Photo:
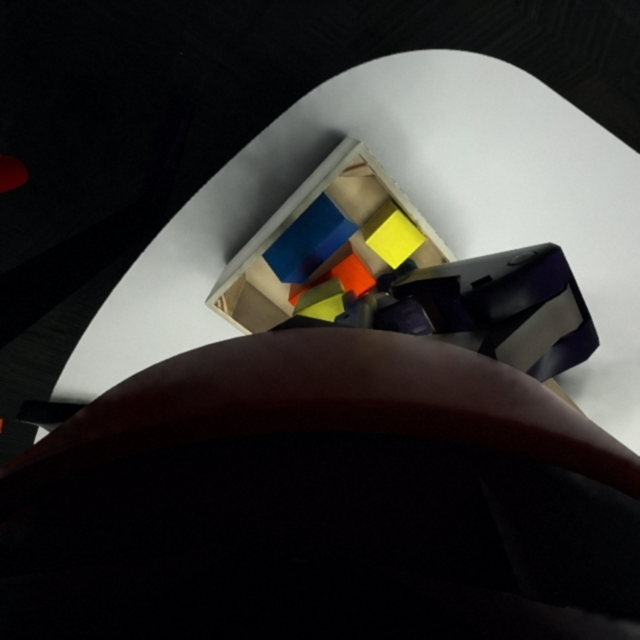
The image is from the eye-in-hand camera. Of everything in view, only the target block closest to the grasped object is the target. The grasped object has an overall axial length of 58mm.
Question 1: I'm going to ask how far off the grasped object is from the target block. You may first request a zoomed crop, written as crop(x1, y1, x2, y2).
crop(260, 190, 450, 380)
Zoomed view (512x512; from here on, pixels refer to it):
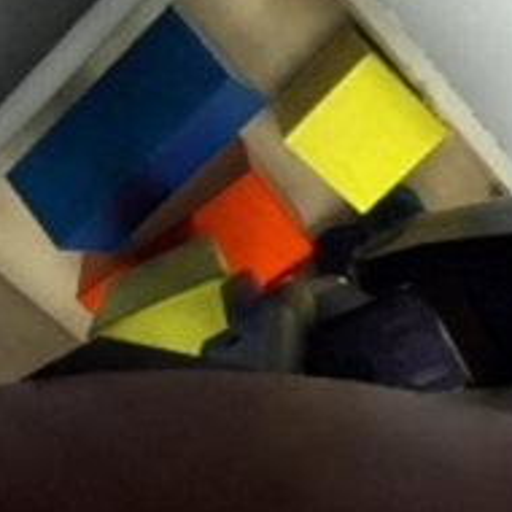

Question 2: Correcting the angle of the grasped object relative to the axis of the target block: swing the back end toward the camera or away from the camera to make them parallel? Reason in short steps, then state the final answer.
If it were straight, the grasped object would be seen about 29° from end-on
It's seen about 12° from end-on
Its back end leans 29 - 12 = 17° toward the camera, so its leading end points away from the camera
Final answer: away

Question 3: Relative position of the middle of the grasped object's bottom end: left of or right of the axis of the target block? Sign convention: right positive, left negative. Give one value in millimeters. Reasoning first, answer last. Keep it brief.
Leading end at [182, 307], target block at [193, 275]
Gap along the axis ≈ 18.0 mm
Pushed straight on, it lands at [180, 275]
Its miss has a component of 12.8 px left
Scale that way ≈ 3.77 px/mm
Offset = 12.8 / 3.77 = 3.4 mm
Final answer: -3.4

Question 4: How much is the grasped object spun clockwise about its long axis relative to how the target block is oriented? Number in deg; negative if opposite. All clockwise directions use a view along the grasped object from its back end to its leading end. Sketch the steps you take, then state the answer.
Across its leading end, its midline runs from [130, 332] to [235, 283]
Matched to the target block, that would run from [137, 343] to [229, 272]
So it's rolled about 13° clockwise
Final answer: 13
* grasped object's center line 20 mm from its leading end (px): [183, 325]
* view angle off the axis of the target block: 27 deg
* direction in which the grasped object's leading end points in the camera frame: [0.01, -0.24, 0.97]
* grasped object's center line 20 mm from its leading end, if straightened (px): [185, 349]
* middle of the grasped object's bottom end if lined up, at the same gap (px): [196, 307]
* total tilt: 17 deg
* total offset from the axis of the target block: 3.4 mm
